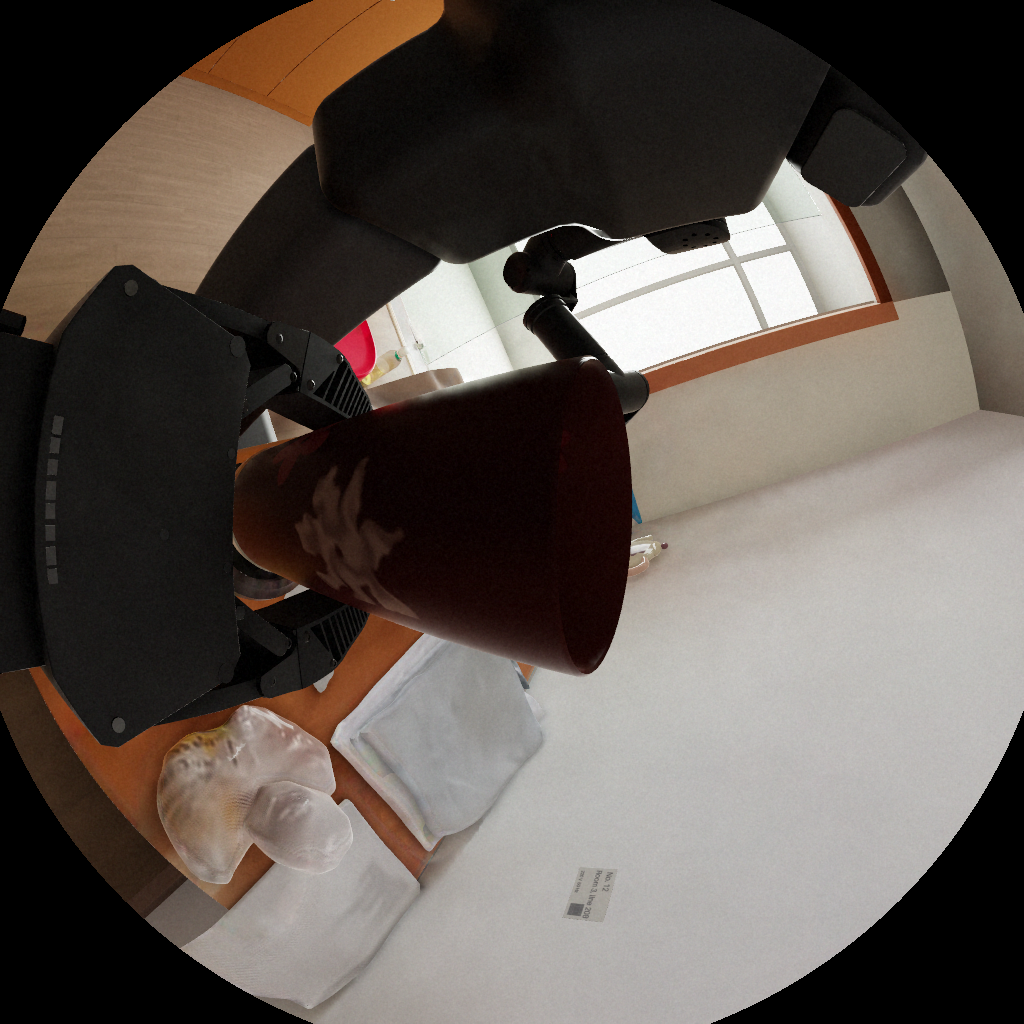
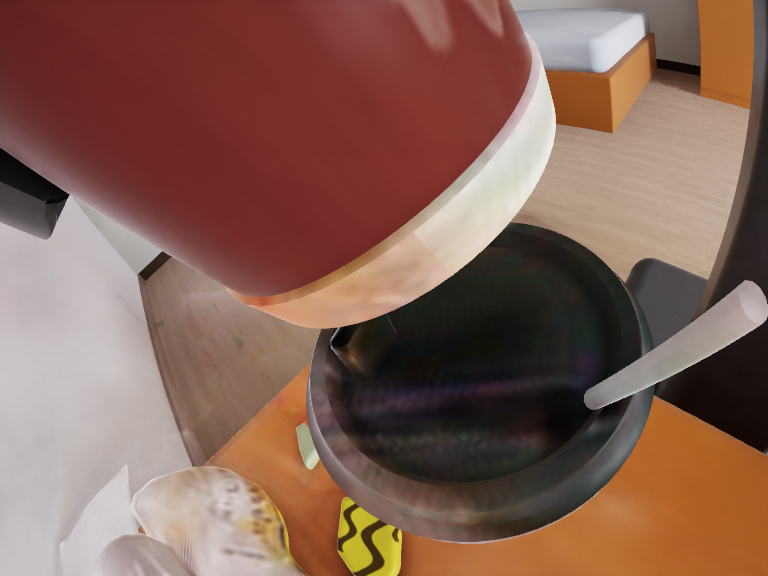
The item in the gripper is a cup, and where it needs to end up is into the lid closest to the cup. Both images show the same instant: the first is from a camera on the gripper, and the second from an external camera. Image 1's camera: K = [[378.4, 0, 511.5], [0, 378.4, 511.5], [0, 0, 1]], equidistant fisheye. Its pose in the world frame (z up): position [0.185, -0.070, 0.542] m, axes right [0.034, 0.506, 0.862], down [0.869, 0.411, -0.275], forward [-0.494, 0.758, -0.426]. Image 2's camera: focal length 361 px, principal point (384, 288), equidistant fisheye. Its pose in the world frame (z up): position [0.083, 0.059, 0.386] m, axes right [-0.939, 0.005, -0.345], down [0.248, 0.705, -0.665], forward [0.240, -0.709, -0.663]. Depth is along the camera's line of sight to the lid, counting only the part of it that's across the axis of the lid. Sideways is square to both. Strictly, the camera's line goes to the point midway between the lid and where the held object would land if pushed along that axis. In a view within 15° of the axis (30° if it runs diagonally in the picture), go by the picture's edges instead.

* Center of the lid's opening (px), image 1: (264, 525)
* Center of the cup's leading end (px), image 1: (276, 509)
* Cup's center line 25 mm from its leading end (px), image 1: (298, 509)
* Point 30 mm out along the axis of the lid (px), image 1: (285, 512)
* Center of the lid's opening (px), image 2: (465, 330)
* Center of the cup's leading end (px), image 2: (383, 168)
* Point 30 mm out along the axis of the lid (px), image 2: (432, 228)
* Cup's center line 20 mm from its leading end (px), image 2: (309, 88)
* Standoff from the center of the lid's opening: 38.9 mm
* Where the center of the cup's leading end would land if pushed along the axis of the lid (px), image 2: (437, 304)
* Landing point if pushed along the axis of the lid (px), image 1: (249, 527)

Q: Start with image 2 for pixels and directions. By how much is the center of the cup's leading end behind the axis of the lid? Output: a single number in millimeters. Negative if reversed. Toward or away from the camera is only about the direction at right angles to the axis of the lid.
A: 10.4

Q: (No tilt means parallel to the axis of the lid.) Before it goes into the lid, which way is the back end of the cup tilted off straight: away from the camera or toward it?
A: The back end is tilted 5° toward the camera.

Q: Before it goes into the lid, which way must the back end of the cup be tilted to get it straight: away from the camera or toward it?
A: The back end must be tilted 5° away from the camera.

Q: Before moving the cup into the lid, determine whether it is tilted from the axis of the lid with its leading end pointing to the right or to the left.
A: Right

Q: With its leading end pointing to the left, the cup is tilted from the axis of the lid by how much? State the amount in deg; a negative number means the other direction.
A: -16
